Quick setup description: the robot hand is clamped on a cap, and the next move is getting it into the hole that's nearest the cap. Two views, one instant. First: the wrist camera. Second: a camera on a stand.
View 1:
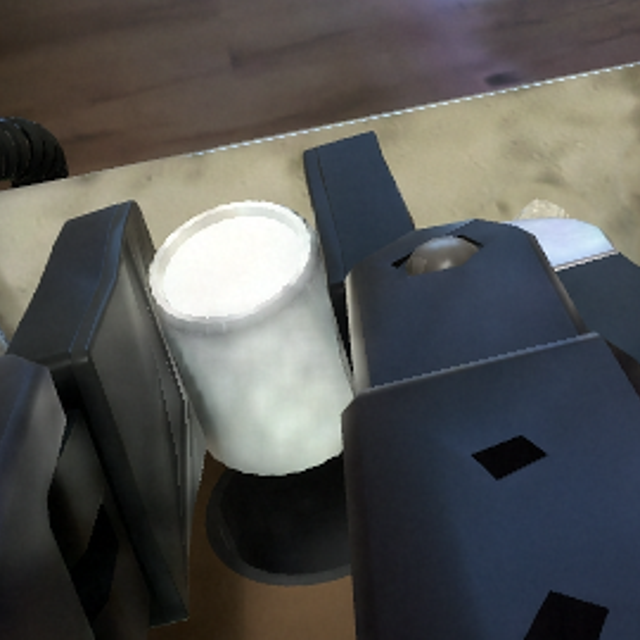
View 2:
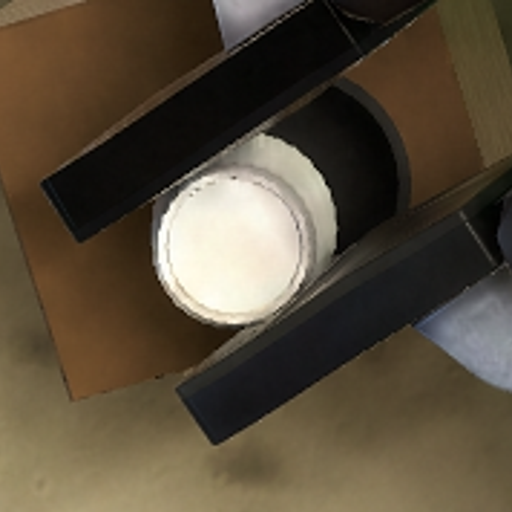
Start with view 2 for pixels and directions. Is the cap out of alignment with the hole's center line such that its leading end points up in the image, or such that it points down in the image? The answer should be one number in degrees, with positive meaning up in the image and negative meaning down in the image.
-7

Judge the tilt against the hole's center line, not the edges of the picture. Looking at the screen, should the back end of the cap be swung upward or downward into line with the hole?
downward

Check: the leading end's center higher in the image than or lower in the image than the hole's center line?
Lower

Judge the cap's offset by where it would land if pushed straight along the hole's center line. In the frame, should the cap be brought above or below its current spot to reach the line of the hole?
Above

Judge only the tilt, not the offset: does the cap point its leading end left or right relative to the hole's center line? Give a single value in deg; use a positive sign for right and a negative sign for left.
-9

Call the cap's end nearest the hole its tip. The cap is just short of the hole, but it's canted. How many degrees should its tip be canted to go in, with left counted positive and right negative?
-9°

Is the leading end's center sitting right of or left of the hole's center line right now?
Left

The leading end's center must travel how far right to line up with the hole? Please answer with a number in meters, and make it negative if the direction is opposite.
+0.0036

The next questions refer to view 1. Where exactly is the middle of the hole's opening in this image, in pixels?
(319, 491)

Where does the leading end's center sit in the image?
(288, 399)

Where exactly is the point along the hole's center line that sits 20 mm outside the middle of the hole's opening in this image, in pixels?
(259, 327)

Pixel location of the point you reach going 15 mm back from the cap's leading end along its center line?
(245, 294)

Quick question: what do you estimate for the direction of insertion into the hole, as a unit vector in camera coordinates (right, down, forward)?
[0.27, 0.83, 0.48]

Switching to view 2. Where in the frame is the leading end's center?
(244, 226)

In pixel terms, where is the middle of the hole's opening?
(299, 180)

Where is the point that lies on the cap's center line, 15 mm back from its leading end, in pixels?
(235, 241)

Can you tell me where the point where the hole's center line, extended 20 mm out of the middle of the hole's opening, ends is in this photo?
(254, 222)

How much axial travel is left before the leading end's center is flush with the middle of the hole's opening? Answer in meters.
0.0079 m

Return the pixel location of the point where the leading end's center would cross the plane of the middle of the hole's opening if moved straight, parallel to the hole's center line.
(262, 209)

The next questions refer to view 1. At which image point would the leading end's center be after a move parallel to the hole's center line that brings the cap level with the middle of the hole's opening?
(310, 459)

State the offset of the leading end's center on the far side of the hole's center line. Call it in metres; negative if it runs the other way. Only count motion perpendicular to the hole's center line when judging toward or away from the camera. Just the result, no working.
+0.0047

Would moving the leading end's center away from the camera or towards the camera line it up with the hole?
Towards
